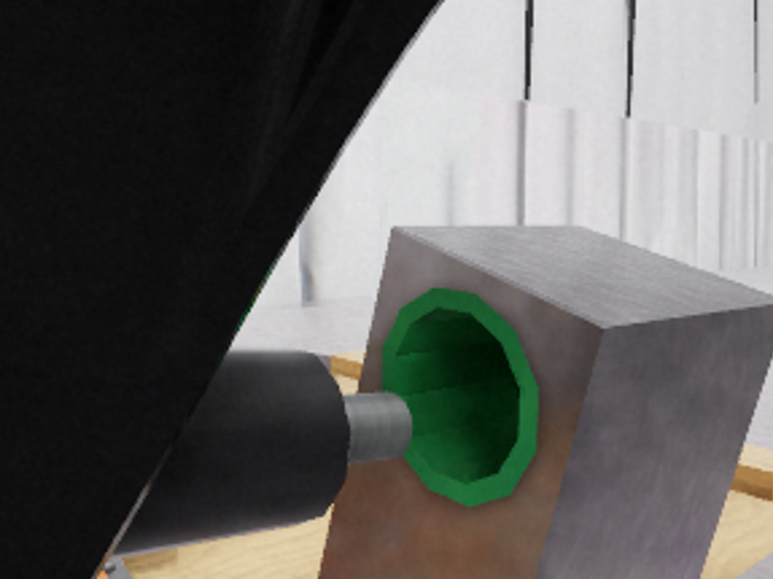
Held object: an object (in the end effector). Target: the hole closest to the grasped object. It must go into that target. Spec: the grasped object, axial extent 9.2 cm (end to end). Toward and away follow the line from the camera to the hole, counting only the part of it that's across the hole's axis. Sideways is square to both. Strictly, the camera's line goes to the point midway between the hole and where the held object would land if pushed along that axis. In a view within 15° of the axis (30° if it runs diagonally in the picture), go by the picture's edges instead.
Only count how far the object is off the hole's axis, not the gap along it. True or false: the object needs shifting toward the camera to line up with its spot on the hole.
True
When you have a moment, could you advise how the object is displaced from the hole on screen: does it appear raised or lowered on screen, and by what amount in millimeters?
Lowered, 2 mm
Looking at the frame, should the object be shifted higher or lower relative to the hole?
Higher
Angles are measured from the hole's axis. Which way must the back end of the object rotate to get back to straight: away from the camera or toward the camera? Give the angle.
Away from the camera, 5°
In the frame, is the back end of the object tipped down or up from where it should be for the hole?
up
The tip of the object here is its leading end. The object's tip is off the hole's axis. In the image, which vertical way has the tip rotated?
Down
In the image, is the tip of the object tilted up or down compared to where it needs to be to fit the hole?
down
